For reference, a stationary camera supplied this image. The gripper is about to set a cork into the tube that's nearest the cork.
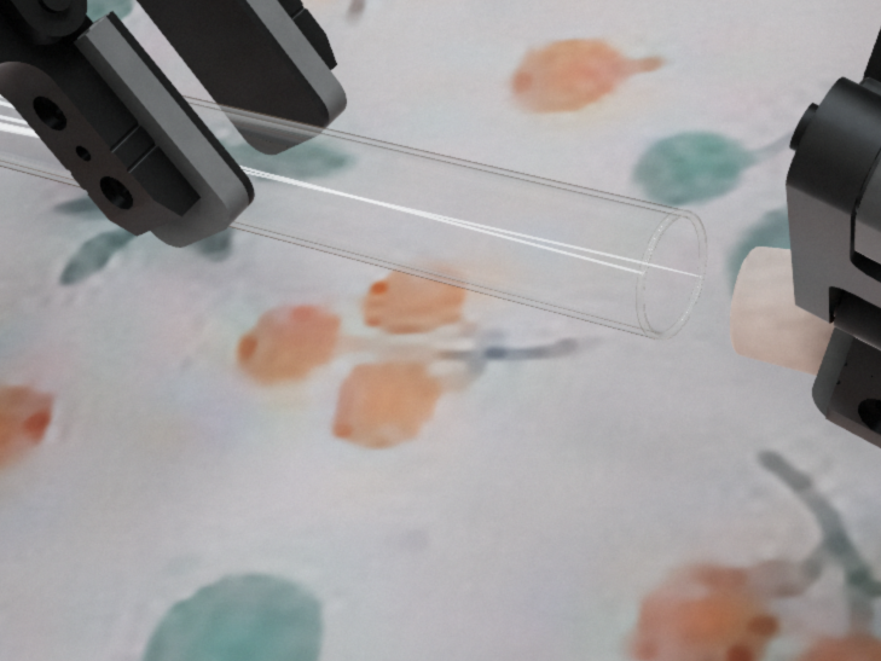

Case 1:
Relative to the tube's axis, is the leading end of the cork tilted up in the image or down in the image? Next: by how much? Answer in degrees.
Down, 3°
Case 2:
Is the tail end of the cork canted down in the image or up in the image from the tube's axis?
Up
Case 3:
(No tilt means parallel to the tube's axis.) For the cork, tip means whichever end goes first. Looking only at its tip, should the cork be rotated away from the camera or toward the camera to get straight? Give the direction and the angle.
Away from the camera, 8°
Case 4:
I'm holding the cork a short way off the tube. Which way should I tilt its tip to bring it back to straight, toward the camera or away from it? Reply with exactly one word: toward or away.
away
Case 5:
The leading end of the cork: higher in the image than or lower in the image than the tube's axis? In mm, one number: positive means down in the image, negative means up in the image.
1
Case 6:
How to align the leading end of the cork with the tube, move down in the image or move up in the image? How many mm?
Up, 1 mm
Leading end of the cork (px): (747, 300)
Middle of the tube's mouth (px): (675, 275)
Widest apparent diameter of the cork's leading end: 112 px
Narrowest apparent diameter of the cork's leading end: 32 px
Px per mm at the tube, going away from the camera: 3.1
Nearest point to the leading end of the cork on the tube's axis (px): (746, 293)
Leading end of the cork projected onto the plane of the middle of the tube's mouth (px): (676, 282)
